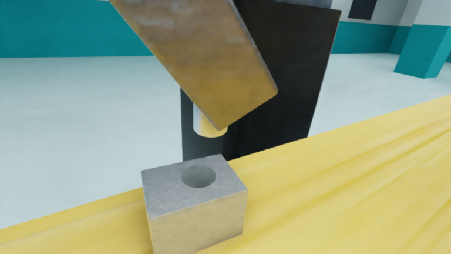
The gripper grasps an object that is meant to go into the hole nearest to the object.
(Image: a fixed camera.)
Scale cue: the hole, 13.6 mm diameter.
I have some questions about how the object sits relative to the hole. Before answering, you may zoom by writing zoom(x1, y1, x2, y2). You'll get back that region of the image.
zoom(160, 90, 270, 200)
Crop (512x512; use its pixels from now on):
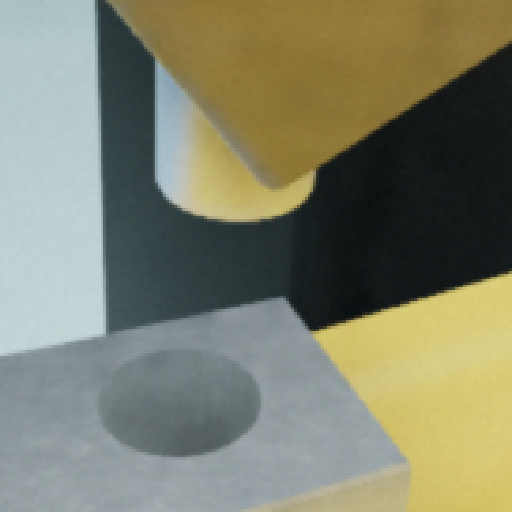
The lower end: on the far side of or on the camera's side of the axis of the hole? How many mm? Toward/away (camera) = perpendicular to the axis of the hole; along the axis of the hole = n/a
Far side, 0.1 mm
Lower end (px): (235, 182)
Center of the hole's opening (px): (180, 399)
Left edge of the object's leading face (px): (155, 180)
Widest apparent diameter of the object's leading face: 157 px
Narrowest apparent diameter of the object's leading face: 76 px
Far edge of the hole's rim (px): (182, 348)
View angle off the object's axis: 61°
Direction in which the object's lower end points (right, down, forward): [-0.07, 0.88, 0.47]
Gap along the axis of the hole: 20.5 mm
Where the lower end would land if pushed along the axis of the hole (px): (227, 398)
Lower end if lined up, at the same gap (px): (182, 181)
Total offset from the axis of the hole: 3.9 mm
